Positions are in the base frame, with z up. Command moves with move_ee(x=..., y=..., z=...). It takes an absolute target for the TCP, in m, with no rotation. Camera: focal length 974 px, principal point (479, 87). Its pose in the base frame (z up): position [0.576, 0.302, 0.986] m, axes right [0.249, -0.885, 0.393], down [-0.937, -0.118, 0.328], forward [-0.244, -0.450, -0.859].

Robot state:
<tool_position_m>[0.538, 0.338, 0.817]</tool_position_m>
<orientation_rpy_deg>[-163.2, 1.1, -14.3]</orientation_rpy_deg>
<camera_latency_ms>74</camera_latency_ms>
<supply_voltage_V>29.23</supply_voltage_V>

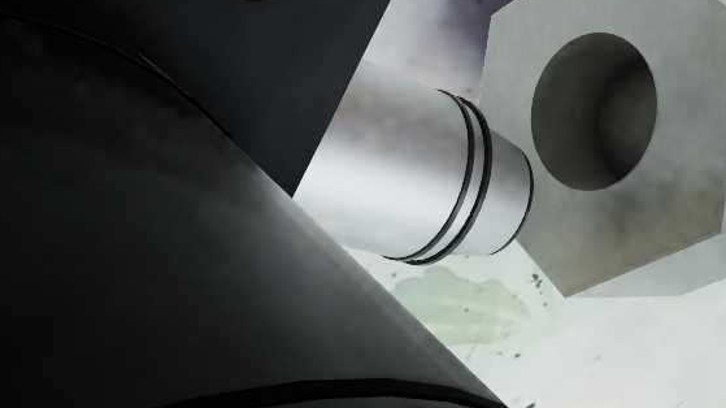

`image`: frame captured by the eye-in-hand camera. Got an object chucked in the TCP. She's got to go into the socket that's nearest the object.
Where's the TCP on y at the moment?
0.338
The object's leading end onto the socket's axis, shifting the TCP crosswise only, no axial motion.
move_ee(x=0.560, y=0.336, z=0.815)
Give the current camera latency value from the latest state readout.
74 ms
